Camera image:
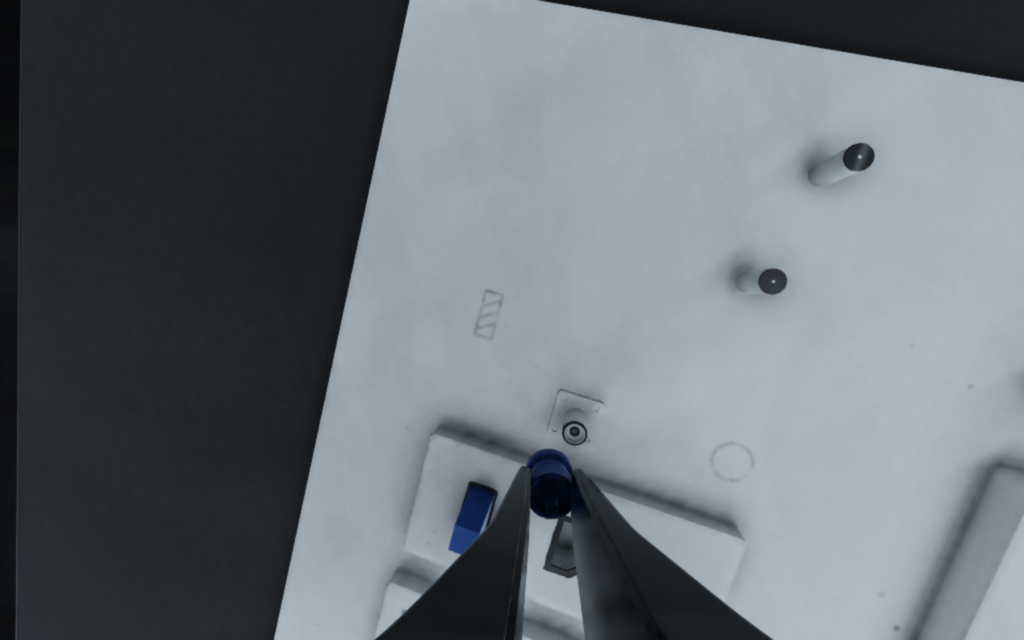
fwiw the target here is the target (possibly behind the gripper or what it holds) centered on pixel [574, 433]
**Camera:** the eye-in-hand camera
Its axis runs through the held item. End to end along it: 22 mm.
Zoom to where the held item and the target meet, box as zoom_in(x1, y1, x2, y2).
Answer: zoom_in(490, 380, 630, 520)
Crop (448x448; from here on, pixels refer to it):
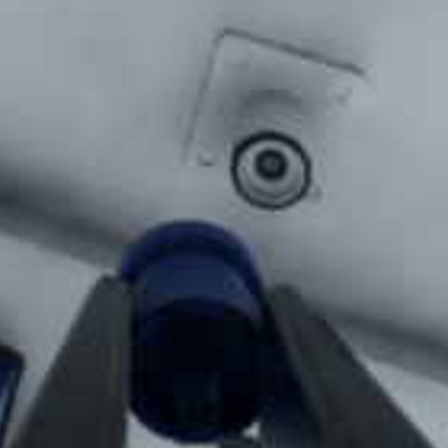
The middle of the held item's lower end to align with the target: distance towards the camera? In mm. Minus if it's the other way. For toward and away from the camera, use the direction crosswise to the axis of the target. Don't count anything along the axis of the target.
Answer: 7.2
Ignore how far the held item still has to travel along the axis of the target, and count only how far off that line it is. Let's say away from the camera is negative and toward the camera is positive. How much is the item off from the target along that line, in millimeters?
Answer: -7.2 mm
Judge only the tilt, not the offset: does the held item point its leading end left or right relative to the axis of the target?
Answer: Left
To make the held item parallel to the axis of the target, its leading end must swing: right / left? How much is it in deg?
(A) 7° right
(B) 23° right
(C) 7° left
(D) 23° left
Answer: A
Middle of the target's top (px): (270, 172)
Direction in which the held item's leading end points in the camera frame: [0.05, -0.11, 0.99]
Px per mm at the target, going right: 9.7
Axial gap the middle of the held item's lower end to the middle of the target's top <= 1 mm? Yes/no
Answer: No
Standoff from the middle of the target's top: 14.4 mm
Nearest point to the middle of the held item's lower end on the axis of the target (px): (268, 228)
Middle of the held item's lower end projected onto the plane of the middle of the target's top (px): (199, 227)
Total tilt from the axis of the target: 7°
